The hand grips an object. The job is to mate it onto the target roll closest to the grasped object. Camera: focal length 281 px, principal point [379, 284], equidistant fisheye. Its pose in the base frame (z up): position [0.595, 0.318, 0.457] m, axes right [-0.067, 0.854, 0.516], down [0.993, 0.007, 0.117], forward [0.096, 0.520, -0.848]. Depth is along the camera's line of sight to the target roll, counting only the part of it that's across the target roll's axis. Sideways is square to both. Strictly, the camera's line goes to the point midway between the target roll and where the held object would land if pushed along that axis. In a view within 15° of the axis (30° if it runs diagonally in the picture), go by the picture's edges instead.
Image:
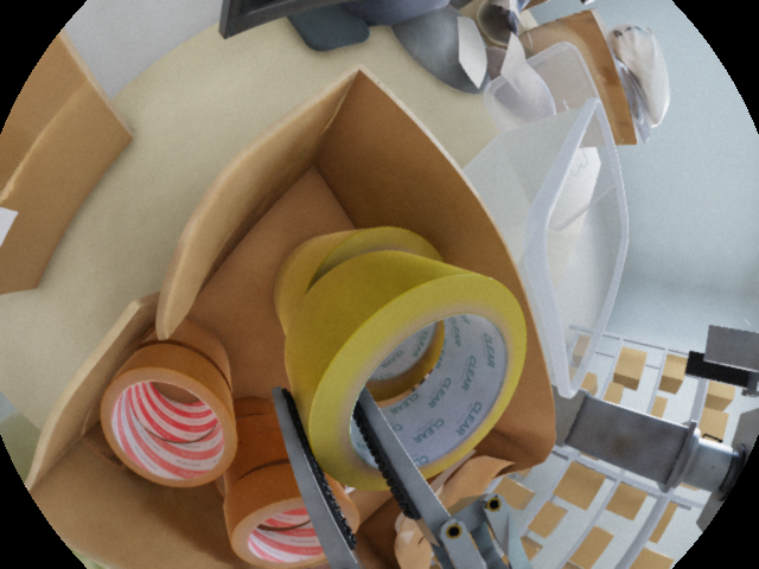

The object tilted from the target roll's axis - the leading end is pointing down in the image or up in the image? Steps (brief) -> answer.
Leading end at [382, 347]
50 mm back along its center line: [428, 392]
If it were straight, that would be at [438, 378]
The difference has a component of 16.6 px down in the image
At about 2.11 px/mm, that's 16.6 / 2.11 = 7.9 mm
Its back end leans asin(7.9 / 50) = 9° that way, so its leading end points up in the image
Answer: Up
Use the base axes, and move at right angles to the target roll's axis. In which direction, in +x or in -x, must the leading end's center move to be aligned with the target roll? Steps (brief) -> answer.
Move down in the image ≈ -17.6 mm, along [0.90, -0.44, 0.00]
Move away from the camera ≈ 4.2 mm, along [0.44, 0.90, 0.00]
x: -17.6 × 0.9 + 4.2 × 0.44 = -14.0 mm
Answer: -x
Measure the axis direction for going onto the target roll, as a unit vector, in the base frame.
[0.00, 0.00, -1.00]
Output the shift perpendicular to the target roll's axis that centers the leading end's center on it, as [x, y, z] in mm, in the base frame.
[-13.9, 11.6, 0.0]
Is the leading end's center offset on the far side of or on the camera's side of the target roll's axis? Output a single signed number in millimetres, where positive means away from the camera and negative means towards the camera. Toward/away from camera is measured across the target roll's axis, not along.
-4.2
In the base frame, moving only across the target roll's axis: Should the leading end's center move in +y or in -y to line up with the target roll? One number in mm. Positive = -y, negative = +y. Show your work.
Move down in the image ≈ -17.6 mm, along [0.90, -0.44, 0.00]
Move away from the camera ≈ 4.2 mm, along [0.44, 0.90, 0.00]
y: -17.6 × -0.44 + 4.2 × 0.9 = 11.5 mm
Answer: -11.5
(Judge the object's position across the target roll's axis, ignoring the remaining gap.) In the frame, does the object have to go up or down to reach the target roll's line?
It has to go up in the frame.
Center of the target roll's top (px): [390, 320]
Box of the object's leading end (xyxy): [284, 250, 457, 422]
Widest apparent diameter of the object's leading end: 189 px
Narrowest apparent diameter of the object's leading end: 154 px
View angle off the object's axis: 37°
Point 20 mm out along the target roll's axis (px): [408, 327]
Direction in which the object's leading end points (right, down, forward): [-0.42, -0.24, 0.87]
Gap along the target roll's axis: 10.5 mm
